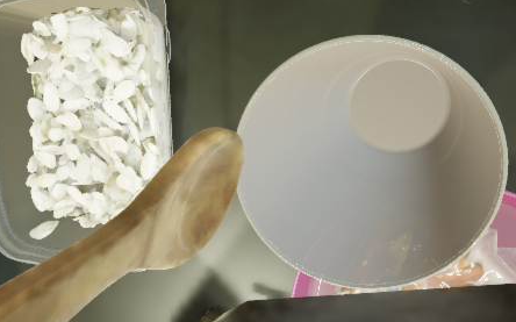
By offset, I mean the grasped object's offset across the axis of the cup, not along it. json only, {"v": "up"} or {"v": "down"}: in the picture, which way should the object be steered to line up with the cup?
{"v": "up"}
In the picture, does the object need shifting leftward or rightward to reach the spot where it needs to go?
It needs shifting rightward.
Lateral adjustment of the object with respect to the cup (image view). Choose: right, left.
Right
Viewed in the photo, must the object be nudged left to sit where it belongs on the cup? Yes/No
No
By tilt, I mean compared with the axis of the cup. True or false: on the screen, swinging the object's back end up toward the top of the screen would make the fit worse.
True
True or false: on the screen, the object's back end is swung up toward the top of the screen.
True
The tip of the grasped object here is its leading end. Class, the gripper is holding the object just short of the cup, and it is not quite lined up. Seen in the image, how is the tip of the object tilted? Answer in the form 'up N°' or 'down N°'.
down 3°
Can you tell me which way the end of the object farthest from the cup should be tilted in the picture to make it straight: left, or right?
Left
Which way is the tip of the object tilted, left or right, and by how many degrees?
Left, 3 degrees
